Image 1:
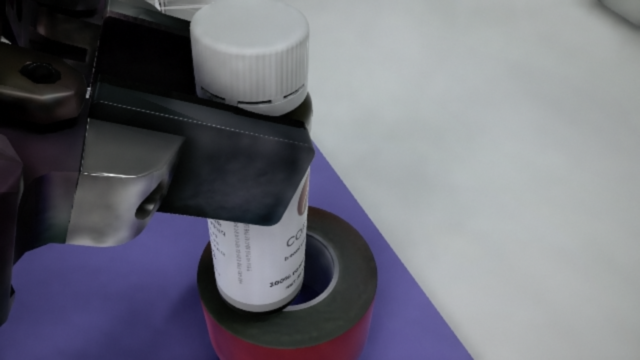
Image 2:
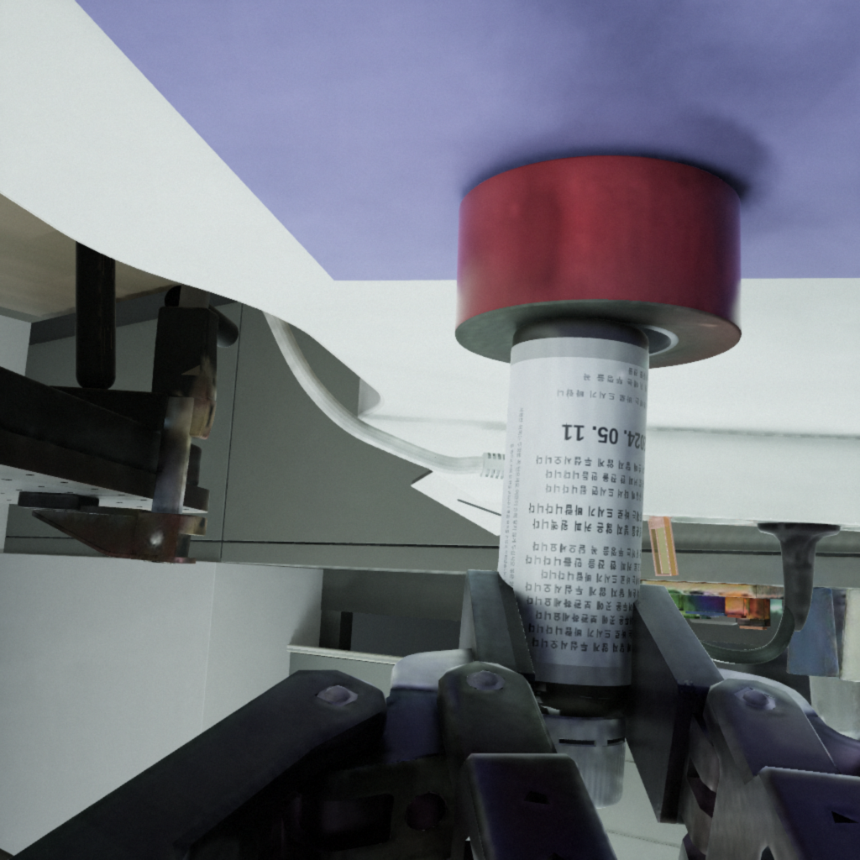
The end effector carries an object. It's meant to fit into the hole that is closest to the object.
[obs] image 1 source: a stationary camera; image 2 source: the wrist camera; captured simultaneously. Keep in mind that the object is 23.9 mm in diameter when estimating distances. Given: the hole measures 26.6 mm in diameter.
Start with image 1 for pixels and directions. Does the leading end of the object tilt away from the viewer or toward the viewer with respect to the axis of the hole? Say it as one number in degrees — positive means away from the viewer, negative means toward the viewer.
1
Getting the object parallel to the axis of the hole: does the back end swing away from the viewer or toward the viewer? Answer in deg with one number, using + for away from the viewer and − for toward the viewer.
1
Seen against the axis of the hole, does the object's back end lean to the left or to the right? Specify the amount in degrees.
Right, 1°
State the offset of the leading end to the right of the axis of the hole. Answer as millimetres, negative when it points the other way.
-7.8
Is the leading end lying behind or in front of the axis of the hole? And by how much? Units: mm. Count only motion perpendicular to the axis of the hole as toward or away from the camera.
In front, 5.5 mm
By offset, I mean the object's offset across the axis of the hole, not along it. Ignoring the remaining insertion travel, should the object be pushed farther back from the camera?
Yes.
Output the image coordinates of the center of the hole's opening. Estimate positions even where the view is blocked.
(287, 265)
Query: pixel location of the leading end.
(260, 281)
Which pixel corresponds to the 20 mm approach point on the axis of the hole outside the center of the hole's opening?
(287, 218)
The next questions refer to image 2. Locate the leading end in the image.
(580, 332)
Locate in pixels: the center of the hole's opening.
(595, 342)
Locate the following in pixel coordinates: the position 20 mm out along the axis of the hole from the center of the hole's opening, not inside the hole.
(592, 449)
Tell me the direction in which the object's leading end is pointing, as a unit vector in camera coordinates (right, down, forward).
[0.07, -0.99, 0.13]
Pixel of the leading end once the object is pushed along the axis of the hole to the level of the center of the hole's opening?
(580, 329)
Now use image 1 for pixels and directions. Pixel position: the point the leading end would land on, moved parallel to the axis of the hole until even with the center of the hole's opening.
(260, 282)
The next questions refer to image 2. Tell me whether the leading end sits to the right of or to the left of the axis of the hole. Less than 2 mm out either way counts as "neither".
Left
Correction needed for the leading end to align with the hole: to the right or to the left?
Right
